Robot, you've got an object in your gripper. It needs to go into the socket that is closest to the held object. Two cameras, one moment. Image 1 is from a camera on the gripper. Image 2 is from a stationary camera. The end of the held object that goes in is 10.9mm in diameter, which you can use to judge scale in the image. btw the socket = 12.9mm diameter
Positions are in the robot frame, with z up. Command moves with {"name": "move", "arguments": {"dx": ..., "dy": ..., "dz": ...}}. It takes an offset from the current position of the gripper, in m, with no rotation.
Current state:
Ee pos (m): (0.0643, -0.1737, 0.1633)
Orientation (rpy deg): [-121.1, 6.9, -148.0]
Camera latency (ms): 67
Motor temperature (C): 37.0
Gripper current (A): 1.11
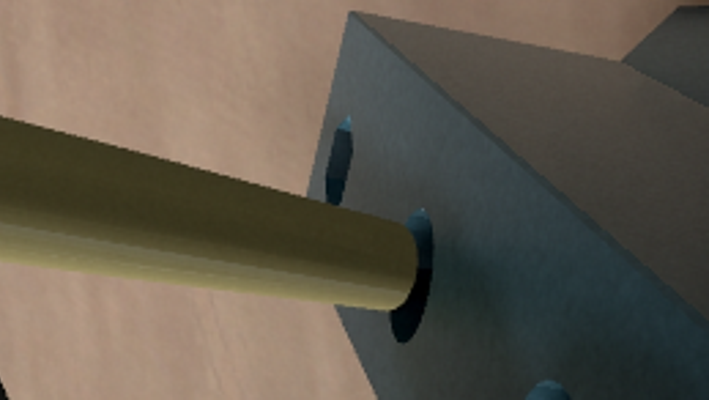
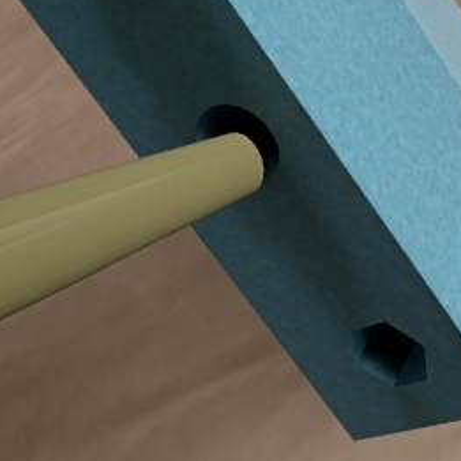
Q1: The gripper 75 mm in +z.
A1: {"name": "move", "arguments": {"dx": 0.0000, "dy": 0.0000, "dz": 0.0750}}
